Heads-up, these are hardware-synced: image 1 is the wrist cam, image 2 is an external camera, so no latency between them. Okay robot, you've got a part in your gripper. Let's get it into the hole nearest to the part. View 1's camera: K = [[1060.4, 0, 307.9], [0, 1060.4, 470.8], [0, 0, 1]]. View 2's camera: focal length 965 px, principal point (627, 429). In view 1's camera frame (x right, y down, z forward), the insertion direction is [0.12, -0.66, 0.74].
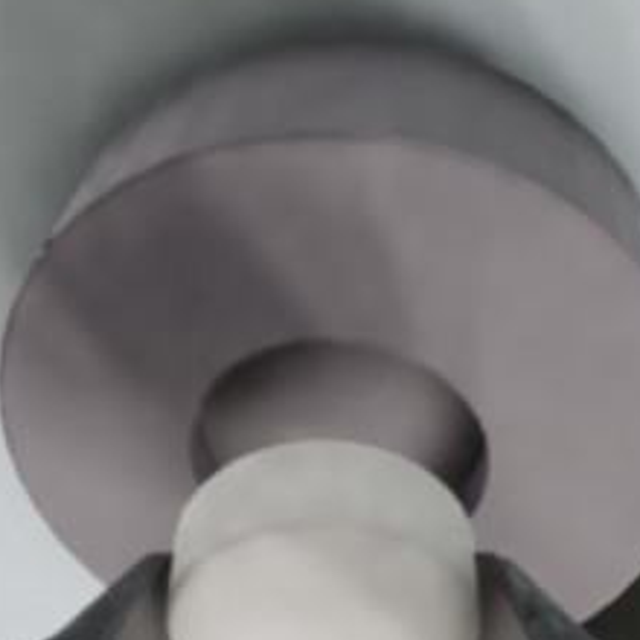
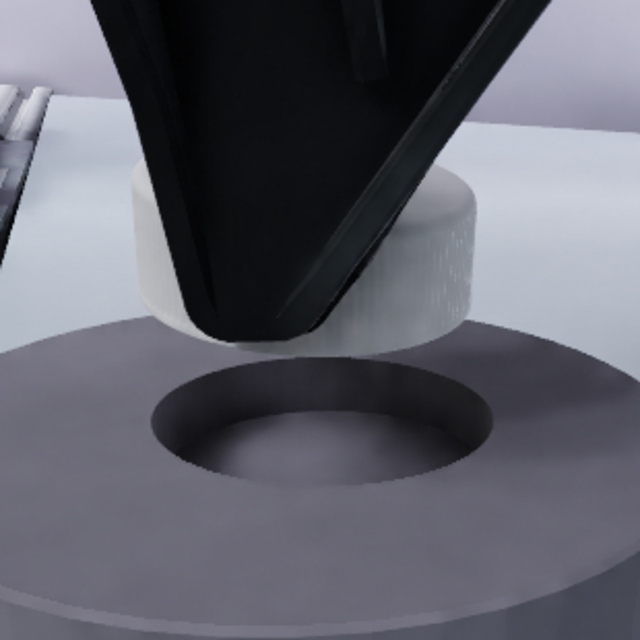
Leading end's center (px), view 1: (324, 556)
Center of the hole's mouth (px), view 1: (336, 464)
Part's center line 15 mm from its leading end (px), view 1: (322, 635)
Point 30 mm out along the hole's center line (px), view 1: (314, 609)
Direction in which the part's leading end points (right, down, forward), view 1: [0.03, -0.64, 0.77]
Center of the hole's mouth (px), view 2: (330, 412)
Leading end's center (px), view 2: (313, 290)
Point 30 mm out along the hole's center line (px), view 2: (329, 203)
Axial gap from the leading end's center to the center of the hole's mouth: 17.9 mm
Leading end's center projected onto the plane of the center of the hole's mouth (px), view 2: (314, 411)
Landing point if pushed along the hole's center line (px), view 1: (337, 474)
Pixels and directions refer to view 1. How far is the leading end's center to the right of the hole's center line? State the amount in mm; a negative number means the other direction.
0.3
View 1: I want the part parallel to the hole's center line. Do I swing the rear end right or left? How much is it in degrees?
Left, 5 deg
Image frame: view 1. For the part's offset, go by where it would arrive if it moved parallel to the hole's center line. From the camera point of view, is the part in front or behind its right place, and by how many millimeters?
Behind, 2.2 mm
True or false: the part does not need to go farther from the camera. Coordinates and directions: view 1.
True
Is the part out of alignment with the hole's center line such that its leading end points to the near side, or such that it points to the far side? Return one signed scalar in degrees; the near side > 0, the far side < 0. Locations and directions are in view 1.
-2
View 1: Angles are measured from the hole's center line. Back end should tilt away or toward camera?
away
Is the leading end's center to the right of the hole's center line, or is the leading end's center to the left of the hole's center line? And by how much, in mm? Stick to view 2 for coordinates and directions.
Left, 2.2 mm
